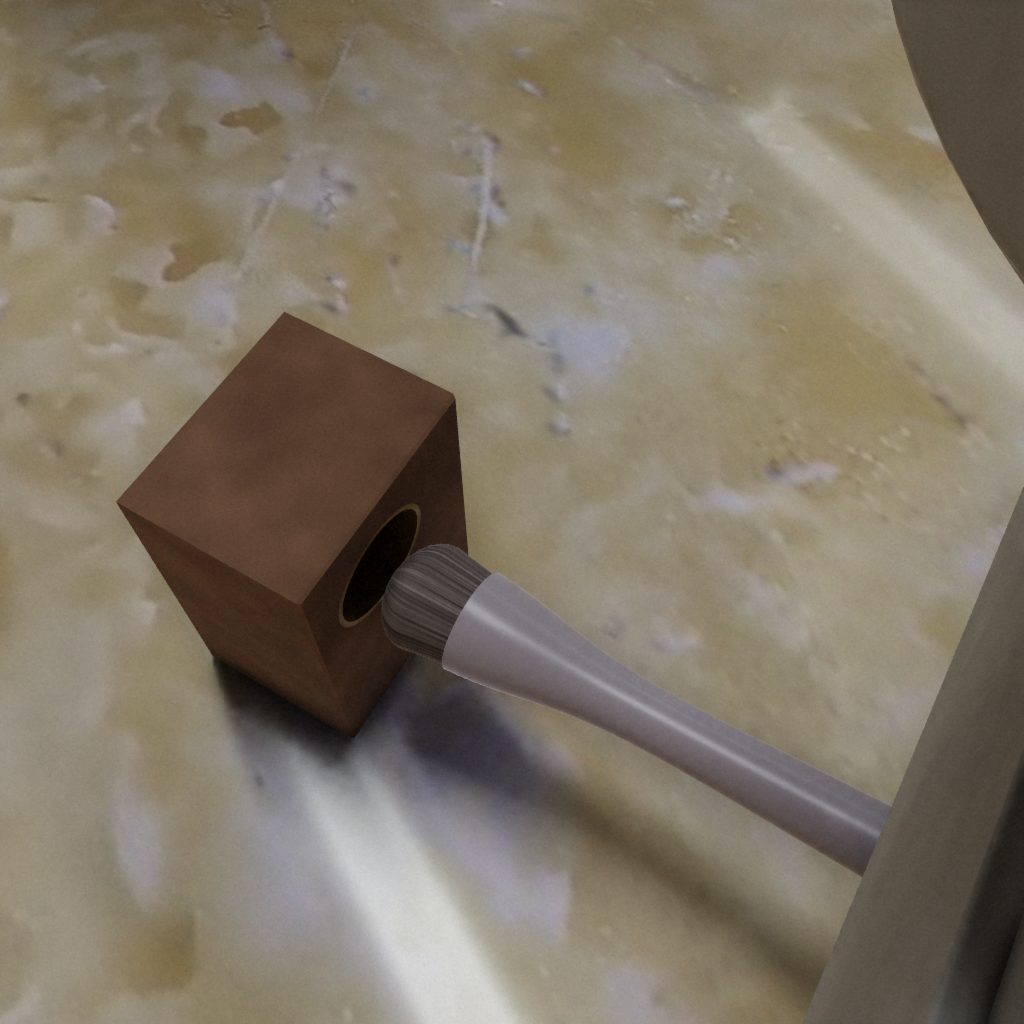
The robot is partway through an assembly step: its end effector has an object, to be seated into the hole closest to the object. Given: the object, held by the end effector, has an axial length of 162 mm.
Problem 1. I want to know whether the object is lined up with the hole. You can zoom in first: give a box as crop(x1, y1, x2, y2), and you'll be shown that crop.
crop(270, 300, 880, 910)
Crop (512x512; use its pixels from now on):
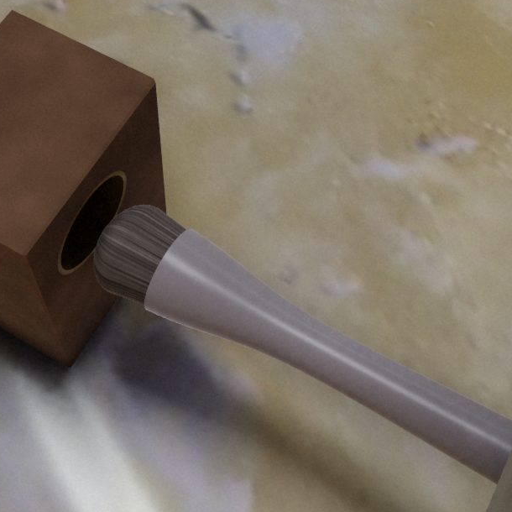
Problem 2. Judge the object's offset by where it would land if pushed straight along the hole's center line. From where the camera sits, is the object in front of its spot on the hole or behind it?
behind
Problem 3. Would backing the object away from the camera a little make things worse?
Yes
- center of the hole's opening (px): (93, 222)
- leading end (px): (104, 233)
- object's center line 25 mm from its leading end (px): (229, 302)
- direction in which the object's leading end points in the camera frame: [-0.86, -0.44, 0.27]
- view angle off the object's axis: 71°
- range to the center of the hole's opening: 16.0 cm
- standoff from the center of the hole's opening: 2.3 mm
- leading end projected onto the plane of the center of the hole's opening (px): (93, 227)
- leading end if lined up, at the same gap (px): (104, 228)
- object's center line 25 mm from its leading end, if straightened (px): (230, 302)
